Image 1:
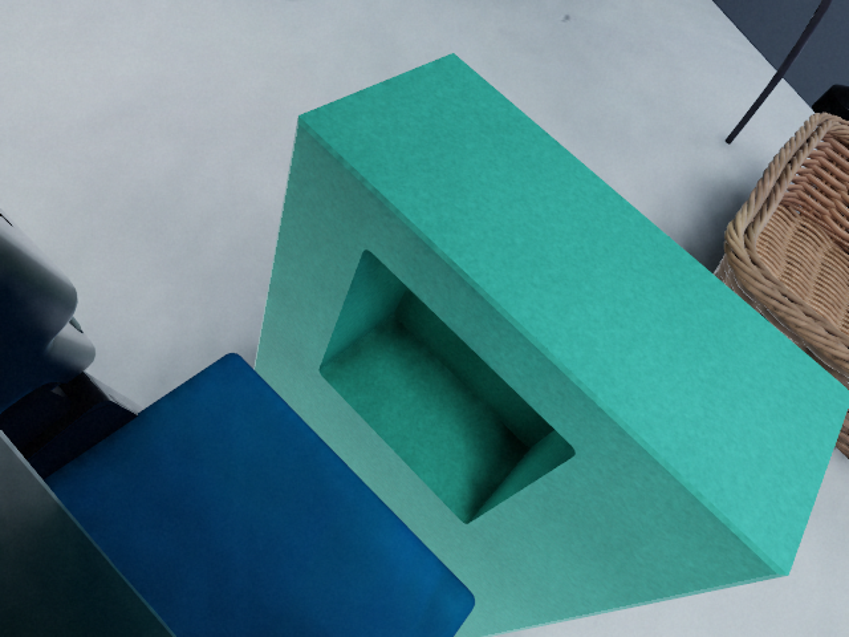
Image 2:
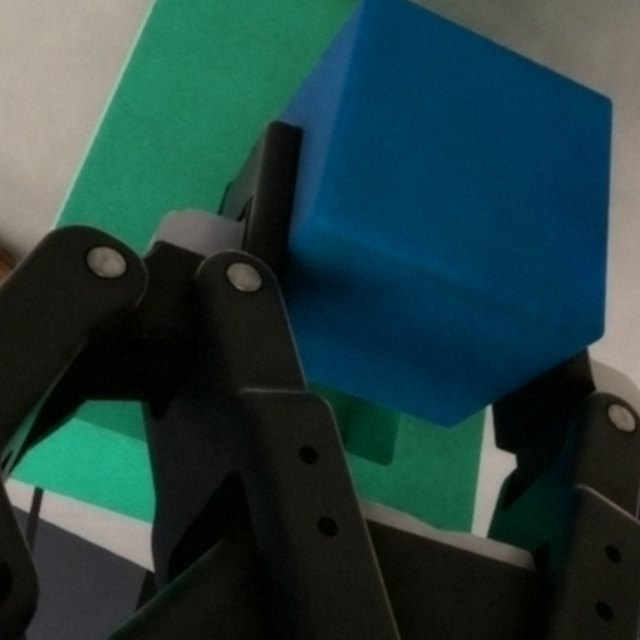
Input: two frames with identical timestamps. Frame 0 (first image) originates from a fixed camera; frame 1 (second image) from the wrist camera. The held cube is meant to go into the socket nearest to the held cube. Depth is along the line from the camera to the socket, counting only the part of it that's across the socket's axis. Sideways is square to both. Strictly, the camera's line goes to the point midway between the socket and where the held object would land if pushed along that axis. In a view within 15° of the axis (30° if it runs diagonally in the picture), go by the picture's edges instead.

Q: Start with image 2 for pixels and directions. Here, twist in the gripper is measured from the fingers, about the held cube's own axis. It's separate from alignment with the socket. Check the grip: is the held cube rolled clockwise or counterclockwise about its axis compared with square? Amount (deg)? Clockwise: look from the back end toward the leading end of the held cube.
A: 0°

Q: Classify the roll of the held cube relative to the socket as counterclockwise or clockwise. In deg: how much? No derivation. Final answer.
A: counterclockwise, 1°

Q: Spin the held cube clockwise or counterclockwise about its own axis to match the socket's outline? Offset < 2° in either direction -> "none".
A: none

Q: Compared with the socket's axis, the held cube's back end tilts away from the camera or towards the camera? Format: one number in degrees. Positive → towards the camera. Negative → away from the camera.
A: 1

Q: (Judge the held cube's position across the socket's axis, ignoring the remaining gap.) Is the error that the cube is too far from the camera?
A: No

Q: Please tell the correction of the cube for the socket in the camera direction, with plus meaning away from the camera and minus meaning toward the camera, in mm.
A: +6 mm
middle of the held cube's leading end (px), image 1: (322, 513)
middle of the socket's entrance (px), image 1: (421, 404)
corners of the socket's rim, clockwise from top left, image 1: (365, 246), (579, 453), (465, 525), (317, 372)
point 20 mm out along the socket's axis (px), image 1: (356, 465)
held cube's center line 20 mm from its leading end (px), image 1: (228, 605)
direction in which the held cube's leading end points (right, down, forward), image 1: [0.62, -0.51, 0.59]
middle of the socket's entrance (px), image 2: (306, 318)
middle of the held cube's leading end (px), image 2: (355, 275)
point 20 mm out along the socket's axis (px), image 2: (345, 282)
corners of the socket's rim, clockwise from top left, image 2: (228, 178), (426, 264), (390, 468), (160, 384)
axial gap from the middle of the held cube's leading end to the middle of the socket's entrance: 32 mm
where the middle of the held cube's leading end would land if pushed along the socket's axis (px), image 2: (291, 335)
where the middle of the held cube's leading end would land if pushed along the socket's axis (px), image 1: (438, 402)
